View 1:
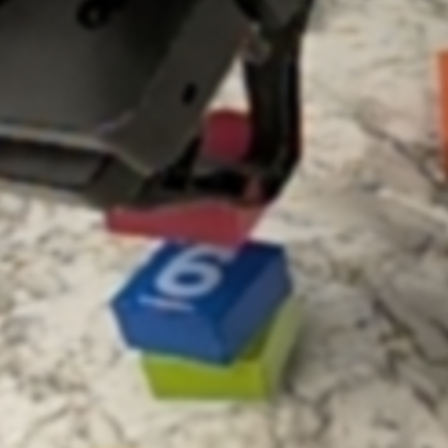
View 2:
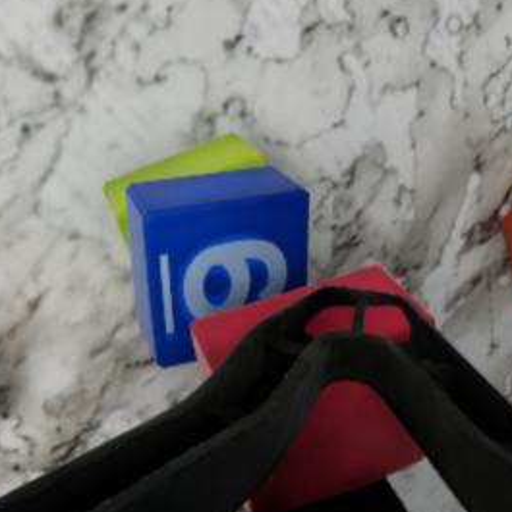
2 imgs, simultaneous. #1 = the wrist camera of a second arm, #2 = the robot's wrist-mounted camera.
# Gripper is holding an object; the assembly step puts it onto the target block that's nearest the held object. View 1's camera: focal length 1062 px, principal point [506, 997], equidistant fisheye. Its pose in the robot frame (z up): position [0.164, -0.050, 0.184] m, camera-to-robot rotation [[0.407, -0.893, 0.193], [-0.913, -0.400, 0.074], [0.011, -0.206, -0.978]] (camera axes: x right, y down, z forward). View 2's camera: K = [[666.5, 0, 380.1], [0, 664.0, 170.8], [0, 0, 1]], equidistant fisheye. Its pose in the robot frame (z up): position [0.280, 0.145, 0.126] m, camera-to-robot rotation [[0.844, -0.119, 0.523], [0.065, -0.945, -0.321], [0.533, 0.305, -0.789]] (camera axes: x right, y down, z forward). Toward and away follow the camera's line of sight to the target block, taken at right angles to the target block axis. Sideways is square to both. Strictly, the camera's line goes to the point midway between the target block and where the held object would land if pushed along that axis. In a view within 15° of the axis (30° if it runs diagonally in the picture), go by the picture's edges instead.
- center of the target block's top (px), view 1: [195, 270]
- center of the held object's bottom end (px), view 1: [202, 199]
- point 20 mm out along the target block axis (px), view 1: [176, 203]
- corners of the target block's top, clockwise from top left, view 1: [178, 225], [287, 242], [215, 323], [104, 302]
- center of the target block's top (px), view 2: [233, 282]
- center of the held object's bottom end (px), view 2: [295, 367]
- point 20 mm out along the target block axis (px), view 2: [281, 342]
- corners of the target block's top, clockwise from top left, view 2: [142, 213], [312, 188], [308, 337], [158, 372]
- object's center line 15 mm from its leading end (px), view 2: [340, 432]
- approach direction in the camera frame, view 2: [-0.53, -0.31, 0.79]
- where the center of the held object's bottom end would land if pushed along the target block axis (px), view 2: [245, 306]
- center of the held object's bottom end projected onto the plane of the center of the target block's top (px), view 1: [220, 268]
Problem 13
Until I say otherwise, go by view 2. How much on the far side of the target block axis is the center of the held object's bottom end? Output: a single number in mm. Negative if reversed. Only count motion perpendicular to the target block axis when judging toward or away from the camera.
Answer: 5.7
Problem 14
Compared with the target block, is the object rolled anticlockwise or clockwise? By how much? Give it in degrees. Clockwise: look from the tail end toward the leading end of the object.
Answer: anticlockwise, 7 degrees
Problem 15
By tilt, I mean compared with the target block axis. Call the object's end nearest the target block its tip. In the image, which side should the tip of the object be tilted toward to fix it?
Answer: Left
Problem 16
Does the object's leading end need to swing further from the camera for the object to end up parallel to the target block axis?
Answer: yes
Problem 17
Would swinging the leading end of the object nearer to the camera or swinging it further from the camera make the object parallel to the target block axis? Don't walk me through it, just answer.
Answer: further
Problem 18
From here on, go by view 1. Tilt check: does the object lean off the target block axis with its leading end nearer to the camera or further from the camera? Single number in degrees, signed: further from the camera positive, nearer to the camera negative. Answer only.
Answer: 5
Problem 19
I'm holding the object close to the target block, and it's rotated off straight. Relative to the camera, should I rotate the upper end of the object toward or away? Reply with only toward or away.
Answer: away
